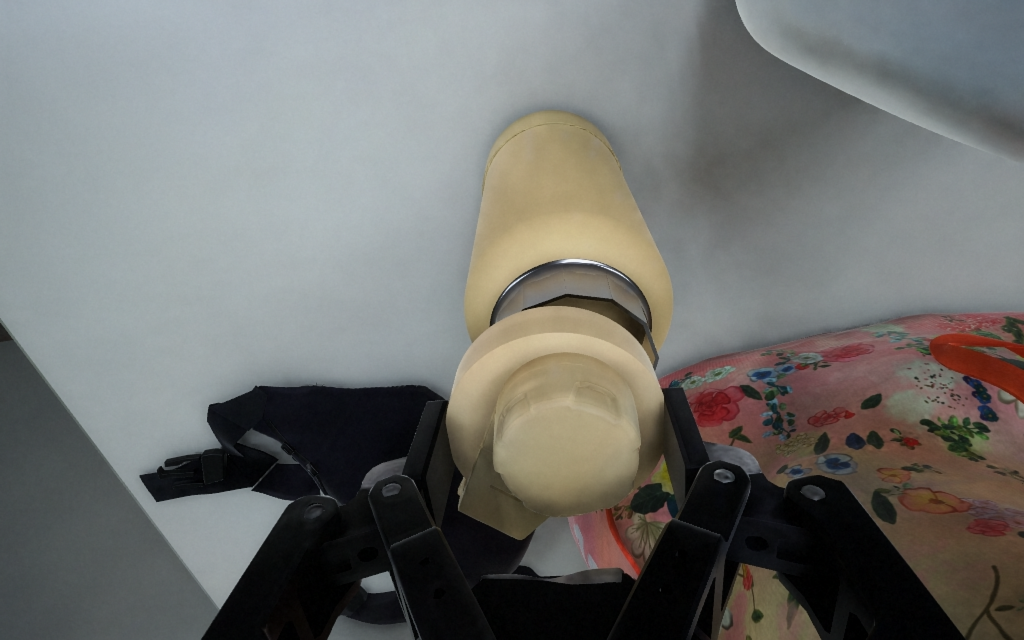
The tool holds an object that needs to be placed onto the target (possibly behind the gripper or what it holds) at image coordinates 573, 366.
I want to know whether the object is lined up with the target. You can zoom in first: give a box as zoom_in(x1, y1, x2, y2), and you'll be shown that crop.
zoom_in(360, 140, 760, 540)
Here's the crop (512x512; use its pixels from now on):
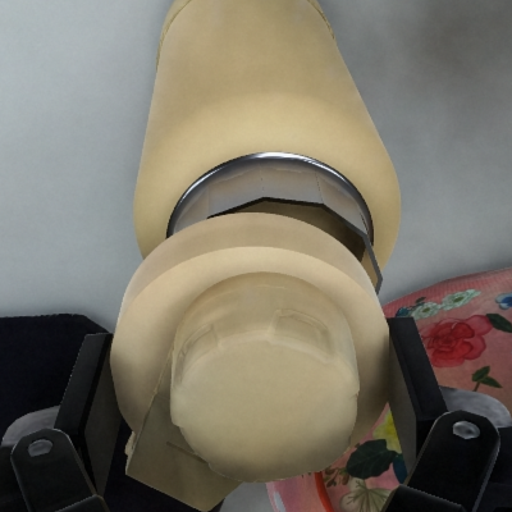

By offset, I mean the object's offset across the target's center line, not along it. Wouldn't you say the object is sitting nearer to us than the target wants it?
Yes

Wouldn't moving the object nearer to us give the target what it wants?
No

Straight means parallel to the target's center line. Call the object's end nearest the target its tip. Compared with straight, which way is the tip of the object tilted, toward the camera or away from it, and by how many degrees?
Away from the camera, 6°

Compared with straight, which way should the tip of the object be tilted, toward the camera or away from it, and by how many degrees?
Toward the camera, 6°

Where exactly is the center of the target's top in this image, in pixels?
(273, 290)

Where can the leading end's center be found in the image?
(248, 330)

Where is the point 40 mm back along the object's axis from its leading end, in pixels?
(253, 431)

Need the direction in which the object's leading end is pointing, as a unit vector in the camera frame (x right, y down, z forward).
[0.04, -0.42, 0.91]

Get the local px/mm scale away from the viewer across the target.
2.8

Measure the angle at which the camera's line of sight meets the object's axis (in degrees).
33 deg

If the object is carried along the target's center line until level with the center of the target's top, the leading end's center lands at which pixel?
(245, 282)

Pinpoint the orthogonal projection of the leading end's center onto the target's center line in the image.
(279, 338)

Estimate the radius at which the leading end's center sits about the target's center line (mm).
8.8 mm

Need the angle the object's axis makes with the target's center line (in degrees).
6 deg
